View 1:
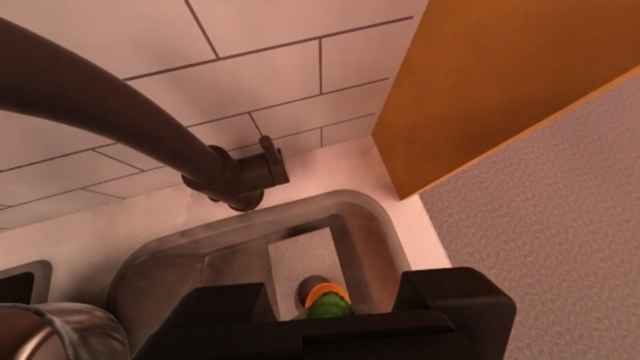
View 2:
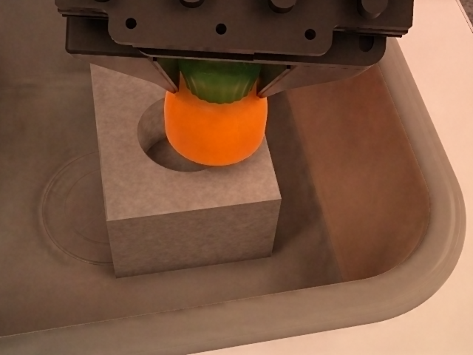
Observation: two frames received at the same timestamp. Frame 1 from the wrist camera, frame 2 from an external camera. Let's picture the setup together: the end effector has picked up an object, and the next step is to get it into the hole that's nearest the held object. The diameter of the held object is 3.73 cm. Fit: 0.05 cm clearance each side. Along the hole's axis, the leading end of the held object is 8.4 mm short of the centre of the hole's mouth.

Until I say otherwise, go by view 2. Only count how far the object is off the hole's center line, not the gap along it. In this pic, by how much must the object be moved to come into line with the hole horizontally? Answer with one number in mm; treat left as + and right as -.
+10.5 mm
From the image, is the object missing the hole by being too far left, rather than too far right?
No
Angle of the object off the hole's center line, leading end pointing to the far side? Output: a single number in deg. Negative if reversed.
-5
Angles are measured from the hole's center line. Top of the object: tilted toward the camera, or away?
Away
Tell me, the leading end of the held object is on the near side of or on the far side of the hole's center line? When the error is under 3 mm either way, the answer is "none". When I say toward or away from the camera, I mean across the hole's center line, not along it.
near side
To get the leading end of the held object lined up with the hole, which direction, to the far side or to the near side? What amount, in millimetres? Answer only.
far side, 5.3 mm
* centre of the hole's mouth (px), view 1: [315, 298]
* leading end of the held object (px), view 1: [328, 306]
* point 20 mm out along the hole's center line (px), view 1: [314, 305]
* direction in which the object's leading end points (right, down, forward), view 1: [0.02, 0.41, 0.91]
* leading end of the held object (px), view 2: [214, 129]
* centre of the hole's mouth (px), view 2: [187, 131]
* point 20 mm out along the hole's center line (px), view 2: [187, 97]
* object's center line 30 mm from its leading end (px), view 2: [217, 68]
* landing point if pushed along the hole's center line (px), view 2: [214, 142]
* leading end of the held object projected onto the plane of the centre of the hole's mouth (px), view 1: [327, 304]
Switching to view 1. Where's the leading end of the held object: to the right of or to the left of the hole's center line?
right
